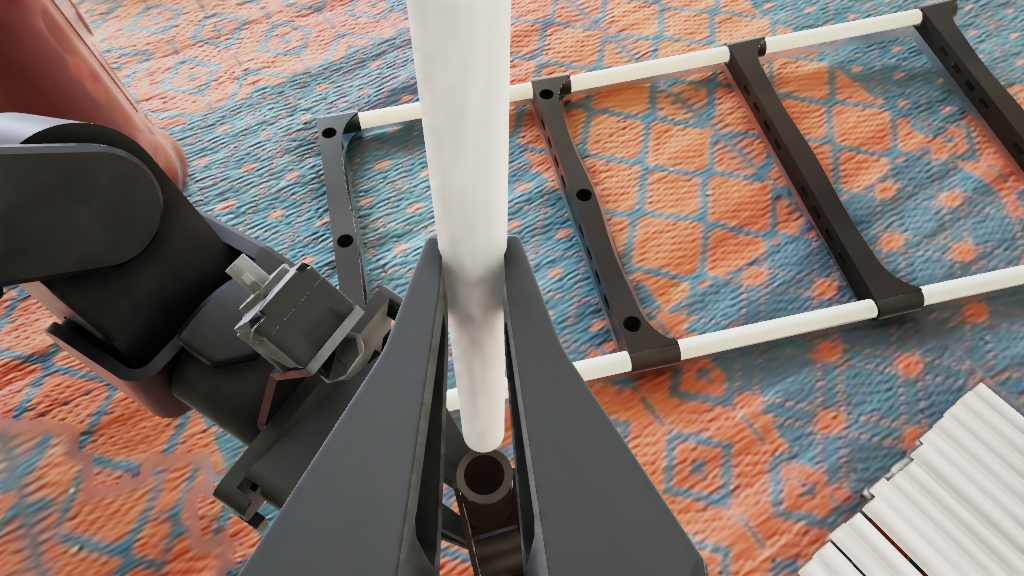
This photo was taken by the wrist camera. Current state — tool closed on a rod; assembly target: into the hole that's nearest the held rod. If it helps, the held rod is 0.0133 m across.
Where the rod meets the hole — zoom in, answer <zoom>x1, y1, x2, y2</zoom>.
<zoom>410, 350, 570, 510</zoom>
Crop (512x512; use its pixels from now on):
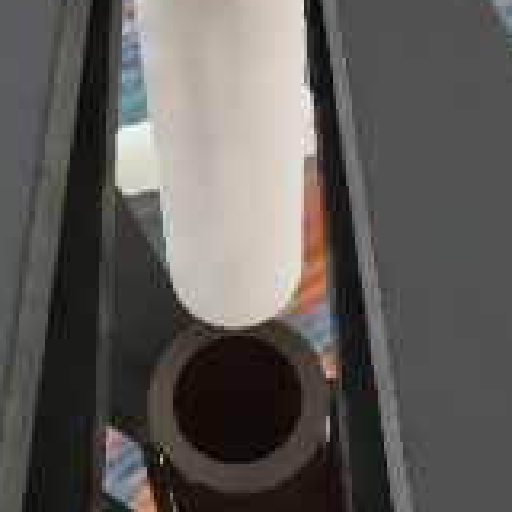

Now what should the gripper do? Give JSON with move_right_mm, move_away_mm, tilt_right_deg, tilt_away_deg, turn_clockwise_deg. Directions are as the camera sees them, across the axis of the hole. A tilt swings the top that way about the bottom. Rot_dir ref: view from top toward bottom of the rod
{"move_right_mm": -0.8, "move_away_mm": -9.8, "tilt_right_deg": 0, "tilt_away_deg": 1, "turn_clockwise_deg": 0}
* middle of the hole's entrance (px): (237, 399)
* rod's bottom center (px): (235, 263)
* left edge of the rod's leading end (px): (169, 269)
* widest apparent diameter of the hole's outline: 131 px
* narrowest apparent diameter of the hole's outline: 127 px
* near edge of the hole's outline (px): (242, 464)
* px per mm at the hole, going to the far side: 9.5
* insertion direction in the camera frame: [-0.01, 0.54, 0.84]
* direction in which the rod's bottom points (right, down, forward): [-0.01, 0.52, 0.85]
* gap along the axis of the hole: 0.0131 m
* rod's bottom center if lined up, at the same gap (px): (234, 358)
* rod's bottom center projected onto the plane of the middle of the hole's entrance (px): (238, 308)
